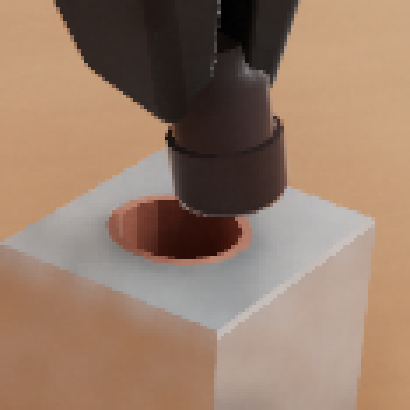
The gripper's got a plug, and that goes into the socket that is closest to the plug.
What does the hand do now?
Swing the plug's top 10° to the right, pivoting on its leading end. Move the plug 4 mm to the left. Then slide it straight in.
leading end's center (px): (233, 196)
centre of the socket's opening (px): (180, 228)
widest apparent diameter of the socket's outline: 123 px
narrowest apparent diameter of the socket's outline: 59 px
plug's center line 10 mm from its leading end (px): (217, 78)
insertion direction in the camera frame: [-0.13, 0.80, 0.59]
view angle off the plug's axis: 63°
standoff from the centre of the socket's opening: 3 mm
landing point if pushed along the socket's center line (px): (231, 233)
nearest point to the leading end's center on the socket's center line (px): (181, 191)
